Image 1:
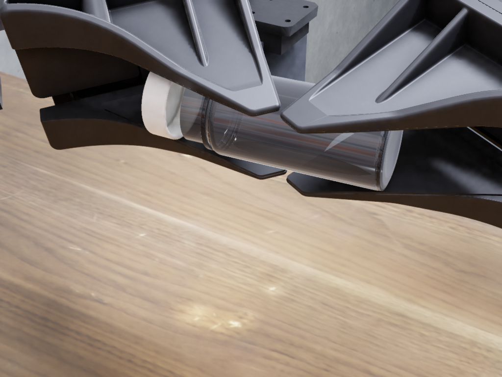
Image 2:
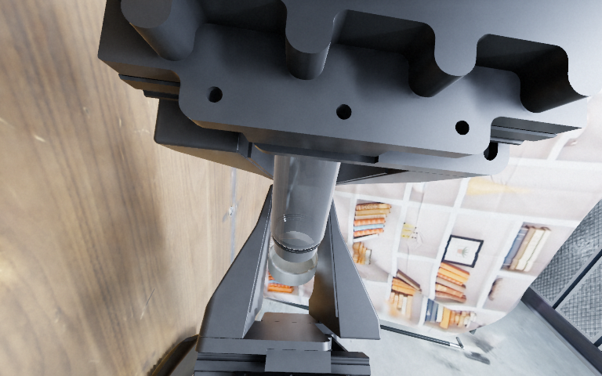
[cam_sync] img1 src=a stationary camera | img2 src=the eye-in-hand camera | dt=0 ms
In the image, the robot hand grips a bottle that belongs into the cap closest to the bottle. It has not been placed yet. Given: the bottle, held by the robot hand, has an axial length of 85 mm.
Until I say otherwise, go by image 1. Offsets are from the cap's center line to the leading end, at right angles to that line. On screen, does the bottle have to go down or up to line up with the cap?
Up
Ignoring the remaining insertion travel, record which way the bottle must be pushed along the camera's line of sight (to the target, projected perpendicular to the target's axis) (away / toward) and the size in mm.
Away, 2 mm
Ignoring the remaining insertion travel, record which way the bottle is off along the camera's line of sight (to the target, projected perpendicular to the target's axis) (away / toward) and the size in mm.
Toward, 2 mm
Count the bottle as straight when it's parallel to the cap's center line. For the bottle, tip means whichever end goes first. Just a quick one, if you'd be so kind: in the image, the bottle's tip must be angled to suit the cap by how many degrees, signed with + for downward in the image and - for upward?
-2°
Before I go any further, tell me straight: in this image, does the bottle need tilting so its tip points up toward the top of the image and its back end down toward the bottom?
Yes
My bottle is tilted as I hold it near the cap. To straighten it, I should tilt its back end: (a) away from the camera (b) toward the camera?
b
